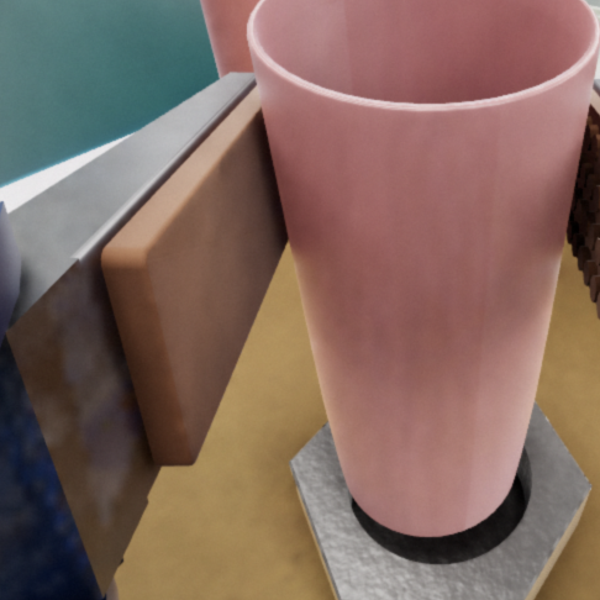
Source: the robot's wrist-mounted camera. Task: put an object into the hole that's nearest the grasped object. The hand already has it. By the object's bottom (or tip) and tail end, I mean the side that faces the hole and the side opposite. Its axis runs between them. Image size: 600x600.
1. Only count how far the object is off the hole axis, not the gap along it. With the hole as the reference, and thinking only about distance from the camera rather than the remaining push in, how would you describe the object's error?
Further from the camera than the target
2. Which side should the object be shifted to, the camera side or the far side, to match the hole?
The camera side, 3.5 mm.
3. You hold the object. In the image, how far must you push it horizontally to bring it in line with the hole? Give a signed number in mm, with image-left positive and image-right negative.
-2.0 mm
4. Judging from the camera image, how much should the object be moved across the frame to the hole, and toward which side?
2.0 mm toward the right
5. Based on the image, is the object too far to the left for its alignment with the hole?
Yes
